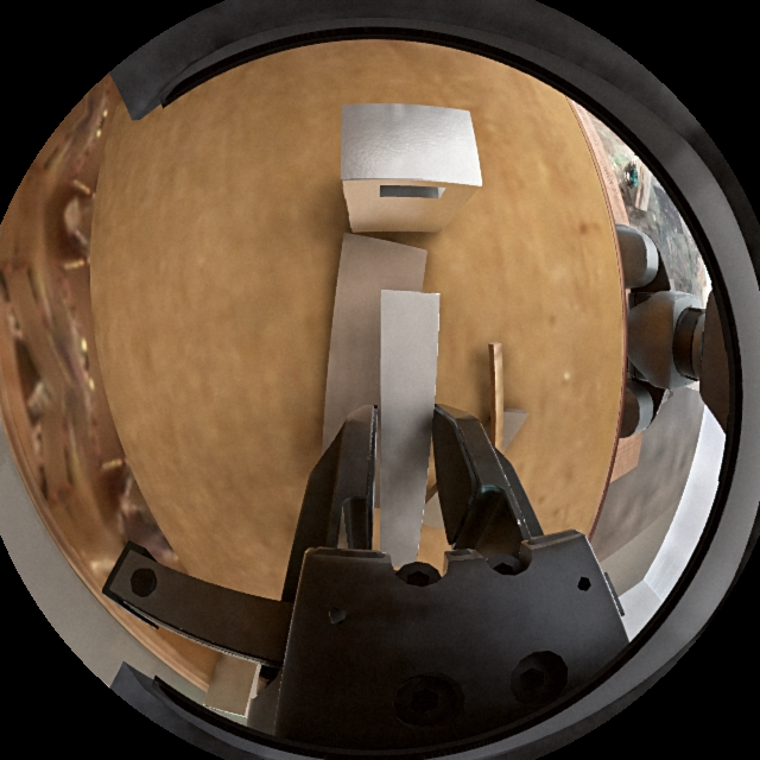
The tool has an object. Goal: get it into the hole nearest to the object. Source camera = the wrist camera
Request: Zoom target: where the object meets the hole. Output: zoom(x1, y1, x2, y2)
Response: zoom(160, 60, 610, 510)
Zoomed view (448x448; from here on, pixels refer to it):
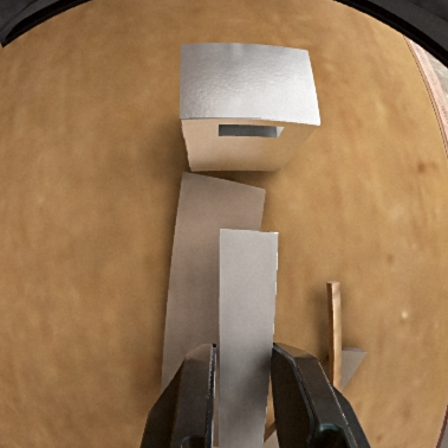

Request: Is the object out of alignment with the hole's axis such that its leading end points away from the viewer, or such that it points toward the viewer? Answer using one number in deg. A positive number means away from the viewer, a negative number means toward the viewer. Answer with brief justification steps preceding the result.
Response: If it were straight, the object would be seen about 85° from end-on
It's seen about 85° from end-on
Its rear end leans 85 - 85 = 0°
Final answer: 0

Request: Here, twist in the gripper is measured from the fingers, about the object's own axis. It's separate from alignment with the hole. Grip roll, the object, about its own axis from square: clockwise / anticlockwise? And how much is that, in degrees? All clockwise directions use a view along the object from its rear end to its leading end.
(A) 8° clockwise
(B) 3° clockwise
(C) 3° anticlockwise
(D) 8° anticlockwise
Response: D

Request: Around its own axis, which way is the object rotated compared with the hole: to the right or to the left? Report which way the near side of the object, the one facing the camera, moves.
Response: Left

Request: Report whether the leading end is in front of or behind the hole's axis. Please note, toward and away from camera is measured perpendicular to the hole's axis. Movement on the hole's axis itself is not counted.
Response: Behind

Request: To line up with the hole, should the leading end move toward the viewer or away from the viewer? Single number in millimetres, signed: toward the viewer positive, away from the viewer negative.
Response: 4.2
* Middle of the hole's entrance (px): (250, 130)
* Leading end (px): (249, 230)
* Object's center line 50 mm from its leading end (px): (243, 365)
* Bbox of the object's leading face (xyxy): [219, 228, 278, 232]
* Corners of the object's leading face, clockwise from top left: (219, 228), (278, 230), (277, 232), (222, 230)
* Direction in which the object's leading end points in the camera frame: [0.02, -0.97, -0.23]
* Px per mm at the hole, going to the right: 2.8
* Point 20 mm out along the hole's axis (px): (252, 182)
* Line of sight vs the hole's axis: 64°
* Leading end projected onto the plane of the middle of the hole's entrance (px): (245, 135)
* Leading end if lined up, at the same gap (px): (254, 229)
